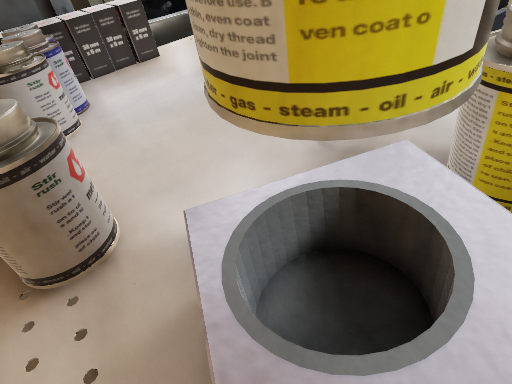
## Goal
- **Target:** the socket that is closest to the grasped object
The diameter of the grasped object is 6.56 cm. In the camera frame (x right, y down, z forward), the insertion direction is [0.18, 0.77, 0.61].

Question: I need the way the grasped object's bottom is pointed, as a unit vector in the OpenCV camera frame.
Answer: [0.13, 0.75, 0.64]
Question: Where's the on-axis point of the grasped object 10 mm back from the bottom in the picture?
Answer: [331, 29]
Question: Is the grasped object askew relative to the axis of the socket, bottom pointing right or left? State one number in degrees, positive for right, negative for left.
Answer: -3
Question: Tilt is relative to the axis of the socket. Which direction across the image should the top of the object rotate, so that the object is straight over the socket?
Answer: Left
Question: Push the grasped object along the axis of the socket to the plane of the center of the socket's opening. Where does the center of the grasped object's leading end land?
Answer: [337, 233]
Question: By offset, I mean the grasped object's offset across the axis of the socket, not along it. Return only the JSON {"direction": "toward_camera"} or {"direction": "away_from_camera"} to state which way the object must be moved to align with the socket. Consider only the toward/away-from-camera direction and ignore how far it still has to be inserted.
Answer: {"direction": "toward_camera"}
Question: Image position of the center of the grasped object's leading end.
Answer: [331, 71]
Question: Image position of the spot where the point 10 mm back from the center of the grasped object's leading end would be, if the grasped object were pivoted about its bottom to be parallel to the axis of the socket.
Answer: [329, 29]
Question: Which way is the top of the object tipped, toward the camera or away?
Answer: toward
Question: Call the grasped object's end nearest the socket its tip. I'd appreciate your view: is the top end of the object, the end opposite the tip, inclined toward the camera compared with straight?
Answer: Yes
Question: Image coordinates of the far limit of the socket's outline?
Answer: [333, 186]
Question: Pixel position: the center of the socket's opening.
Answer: [336, 251]
